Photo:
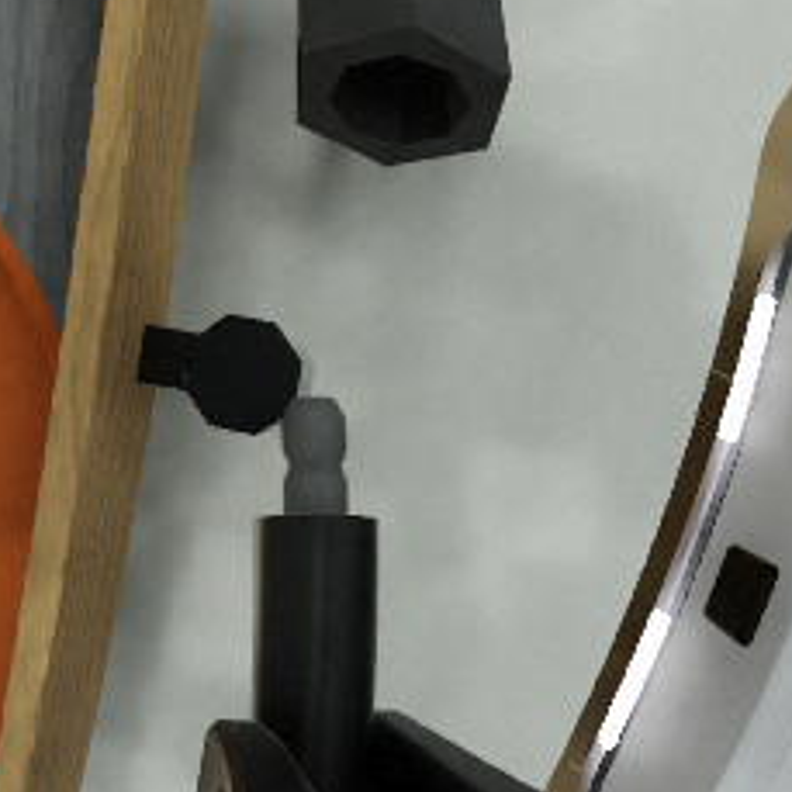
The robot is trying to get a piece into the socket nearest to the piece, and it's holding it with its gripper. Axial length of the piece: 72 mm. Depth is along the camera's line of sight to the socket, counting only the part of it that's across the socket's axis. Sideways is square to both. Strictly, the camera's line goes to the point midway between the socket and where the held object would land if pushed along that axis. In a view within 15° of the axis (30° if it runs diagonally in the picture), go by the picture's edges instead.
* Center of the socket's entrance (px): (400, 102)
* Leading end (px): (313, 399)
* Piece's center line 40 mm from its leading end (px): (311, 735)
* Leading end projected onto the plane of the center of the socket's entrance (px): (324, 114)
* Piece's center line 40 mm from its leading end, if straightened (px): (273, 737)
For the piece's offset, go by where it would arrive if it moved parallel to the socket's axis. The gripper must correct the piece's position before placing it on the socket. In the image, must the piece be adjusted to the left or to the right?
To the right
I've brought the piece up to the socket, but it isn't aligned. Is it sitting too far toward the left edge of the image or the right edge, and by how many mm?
The left edge, 10.4 mm
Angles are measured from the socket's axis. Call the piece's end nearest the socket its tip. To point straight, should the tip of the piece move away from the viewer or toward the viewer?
away
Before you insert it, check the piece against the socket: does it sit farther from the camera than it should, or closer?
Farther
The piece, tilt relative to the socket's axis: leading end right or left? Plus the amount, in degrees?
Left, 6.0°
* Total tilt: 14.2°
